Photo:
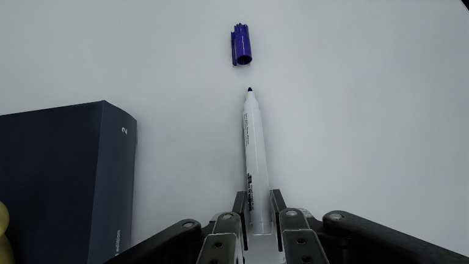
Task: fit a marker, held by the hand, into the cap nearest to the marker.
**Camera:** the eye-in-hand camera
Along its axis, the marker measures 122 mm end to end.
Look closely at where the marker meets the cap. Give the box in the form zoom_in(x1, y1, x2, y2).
zoom_in(210, 20, 310, 120)
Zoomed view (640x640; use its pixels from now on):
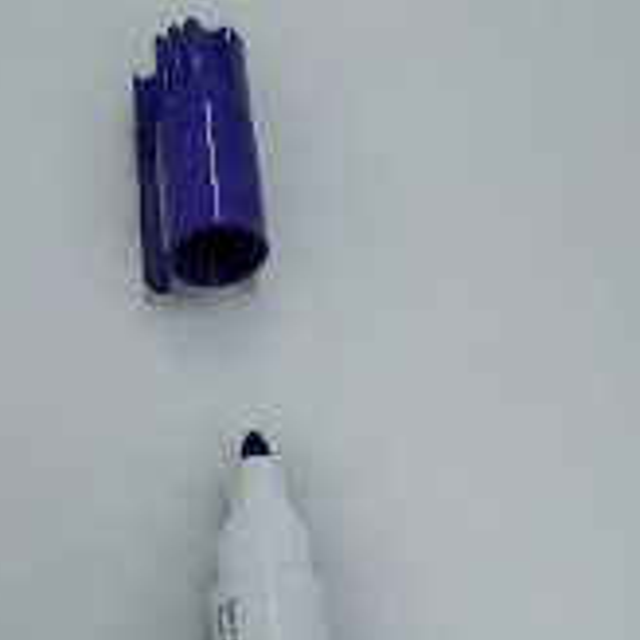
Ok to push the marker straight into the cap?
No. Tilt the marker's rear end 12 deg away from the camera, pivoting on its leading end. Move the marker 3 mm left and 3 mm towards the camera. Then slide it straight in.
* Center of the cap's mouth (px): [217, 256]
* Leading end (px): [253, 432]
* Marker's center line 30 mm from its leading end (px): [268, 605]
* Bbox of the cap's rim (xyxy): [173, 227, 260, 283]
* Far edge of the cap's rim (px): [220, 283]
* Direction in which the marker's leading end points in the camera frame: [-0.03, -0.87, 0.49]
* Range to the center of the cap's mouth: 20.5 cm
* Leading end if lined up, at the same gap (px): [233, 423]
